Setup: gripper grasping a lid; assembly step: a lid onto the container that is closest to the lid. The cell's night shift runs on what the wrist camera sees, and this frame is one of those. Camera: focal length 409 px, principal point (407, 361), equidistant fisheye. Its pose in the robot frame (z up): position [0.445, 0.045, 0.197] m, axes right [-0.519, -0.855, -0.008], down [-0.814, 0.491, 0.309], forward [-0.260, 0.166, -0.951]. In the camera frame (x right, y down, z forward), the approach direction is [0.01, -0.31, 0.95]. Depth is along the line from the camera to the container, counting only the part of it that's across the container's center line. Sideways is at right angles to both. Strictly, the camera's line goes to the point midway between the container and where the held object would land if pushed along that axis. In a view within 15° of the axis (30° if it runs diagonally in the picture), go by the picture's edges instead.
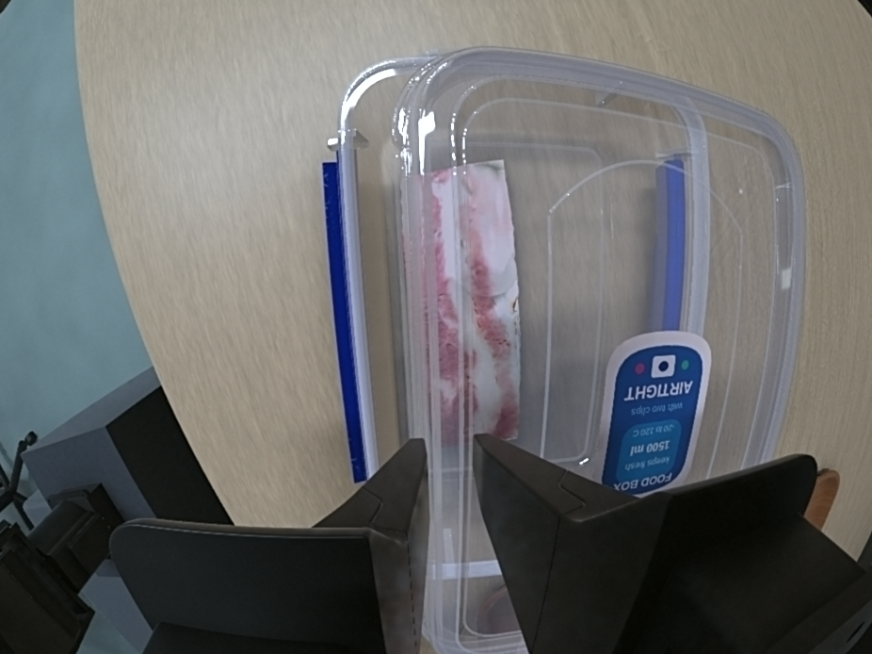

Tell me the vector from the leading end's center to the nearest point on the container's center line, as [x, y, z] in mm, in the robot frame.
[20.8, 13.8, 0.0]

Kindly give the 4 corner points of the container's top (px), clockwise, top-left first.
(335, 62), (702, 91), (651, 549), (382, 582)

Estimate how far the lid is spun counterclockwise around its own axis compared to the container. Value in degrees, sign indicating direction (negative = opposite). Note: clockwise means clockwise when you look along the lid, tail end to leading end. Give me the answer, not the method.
0

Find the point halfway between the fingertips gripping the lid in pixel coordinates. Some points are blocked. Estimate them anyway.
(444, 455)

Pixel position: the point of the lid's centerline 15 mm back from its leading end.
(654, 428)

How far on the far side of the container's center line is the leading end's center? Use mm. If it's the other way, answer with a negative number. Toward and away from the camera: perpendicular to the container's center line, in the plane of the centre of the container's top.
+24

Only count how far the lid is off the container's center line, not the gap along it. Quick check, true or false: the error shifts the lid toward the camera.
False

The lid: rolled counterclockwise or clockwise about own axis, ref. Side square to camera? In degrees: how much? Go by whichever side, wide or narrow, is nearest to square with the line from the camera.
Counterclockwise, 34 degrees

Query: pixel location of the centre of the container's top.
(552, 360)

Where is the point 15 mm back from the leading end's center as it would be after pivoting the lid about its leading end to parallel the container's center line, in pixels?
(652, 430)

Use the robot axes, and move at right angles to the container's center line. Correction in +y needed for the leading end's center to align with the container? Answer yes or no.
Yes

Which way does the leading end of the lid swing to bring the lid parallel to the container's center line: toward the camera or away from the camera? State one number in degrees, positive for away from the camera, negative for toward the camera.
0

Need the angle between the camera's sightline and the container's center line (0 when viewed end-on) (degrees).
26 degrees

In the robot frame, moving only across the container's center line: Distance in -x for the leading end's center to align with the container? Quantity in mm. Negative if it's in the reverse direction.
-21

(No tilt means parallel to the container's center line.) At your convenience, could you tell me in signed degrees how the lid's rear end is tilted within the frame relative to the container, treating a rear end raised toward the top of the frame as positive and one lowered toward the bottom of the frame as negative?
+4°

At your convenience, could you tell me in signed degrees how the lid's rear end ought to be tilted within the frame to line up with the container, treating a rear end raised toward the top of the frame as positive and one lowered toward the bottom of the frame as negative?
-4°

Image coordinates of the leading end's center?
(629, 409)

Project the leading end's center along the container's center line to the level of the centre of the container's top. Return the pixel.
(606, 388)

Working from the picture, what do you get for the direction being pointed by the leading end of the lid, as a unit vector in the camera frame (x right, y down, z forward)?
[-0.03, -0.26, 0.96]

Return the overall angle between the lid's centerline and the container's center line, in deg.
4 degrees

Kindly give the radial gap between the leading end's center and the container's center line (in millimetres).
25 mm
